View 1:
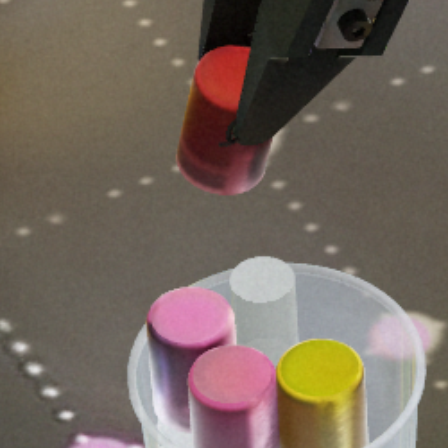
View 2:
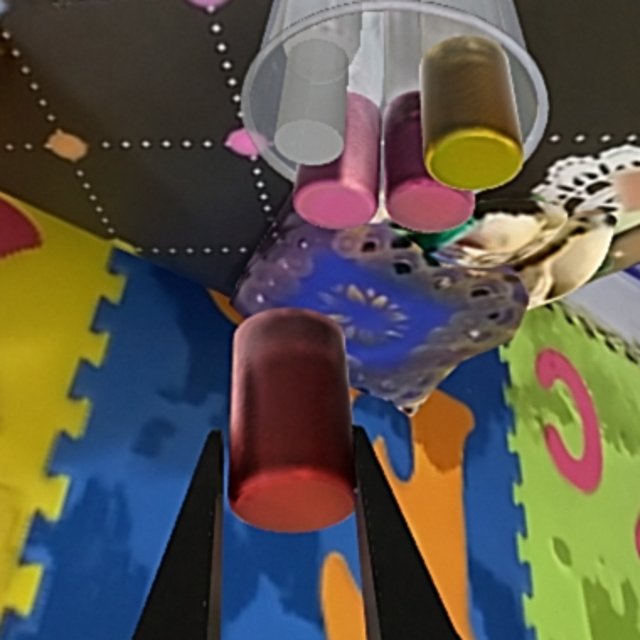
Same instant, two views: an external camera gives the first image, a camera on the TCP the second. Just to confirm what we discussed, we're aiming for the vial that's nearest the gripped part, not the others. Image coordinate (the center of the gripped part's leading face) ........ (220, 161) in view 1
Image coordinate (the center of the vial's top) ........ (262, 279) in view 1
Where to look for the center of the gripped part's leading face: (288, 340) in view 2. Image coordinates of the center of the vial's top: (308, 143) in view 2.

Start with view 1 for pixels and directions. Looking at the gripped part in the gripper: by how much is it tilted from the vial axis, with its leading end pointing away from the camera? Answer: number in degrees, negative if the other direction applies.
5
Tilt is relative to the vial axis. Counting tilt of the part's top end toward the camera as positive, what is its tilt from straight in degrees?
5°
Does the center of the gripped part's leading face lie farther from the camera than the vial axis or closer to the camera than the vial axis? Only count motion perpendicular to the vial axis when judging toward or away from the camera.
closer
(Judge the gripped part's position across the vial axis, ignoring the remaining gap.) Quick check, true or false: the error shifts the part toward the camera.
True
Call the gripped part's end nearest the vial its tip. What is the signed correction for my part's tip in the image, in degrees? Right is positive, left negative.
11°
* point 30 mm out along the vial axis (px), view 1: (255, 165)
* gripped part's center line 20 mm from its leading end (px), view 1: (237, 88)
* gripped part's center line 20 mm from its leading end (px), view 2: (293, 479)
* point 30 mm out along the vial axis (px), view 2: (291, 298)
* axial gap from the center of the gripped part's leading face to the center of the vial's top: 34 mm
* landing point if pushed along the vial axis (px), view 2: (308, 166)
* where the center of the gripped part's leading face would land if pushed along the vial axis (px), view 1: (229, 288)
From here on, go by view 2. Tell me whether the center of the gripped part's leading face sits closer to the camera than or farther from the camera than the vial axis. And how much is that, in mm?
farther, 7 mm
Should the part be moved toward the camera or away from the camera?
toward the camera
